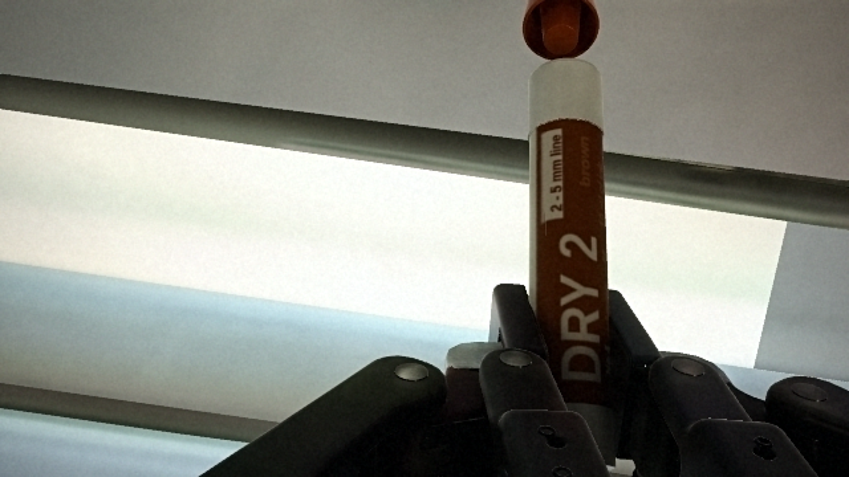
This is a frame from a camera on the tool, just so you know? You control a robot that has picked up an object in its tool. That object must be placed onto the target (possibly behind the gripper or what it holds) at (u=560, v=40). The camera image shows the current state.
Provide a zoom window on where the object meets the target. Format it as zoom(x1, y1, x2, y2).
zoom(450, 10, 670, 230)
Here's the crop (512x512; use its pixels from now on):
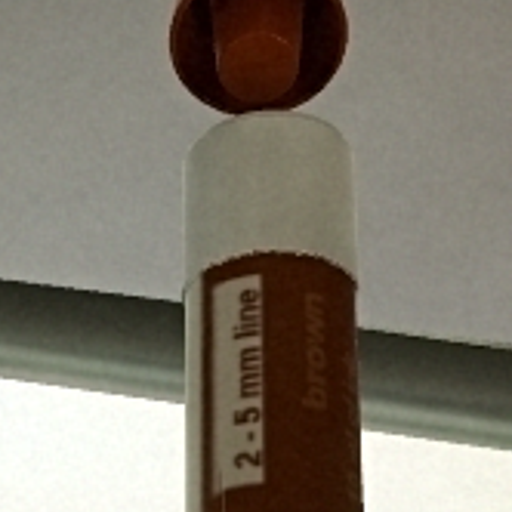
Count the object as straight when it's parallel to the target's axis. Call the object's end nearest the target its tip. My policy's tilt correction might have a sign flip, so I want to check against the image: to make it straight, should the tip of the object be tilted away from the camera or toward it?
The tip should be tilted away from the camera.
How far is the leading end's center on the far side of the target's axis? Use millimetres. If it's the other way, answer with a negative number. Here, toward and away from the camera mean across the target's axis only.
+6.8
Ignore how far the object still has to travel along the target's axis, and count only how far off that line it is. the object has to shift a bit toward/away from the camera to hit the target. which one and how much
toward, 6.8 mm
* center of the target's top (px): (258, 69)
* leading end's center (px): (267, 157)
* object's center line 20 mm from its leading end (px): (271, 325)
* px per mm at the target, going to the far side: 8.4
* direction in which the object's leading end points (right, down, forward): [0.05, -0.92, 0.38]
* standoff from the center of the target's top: 6.2 mm
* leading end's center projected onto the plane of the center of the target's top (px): (266, 124)
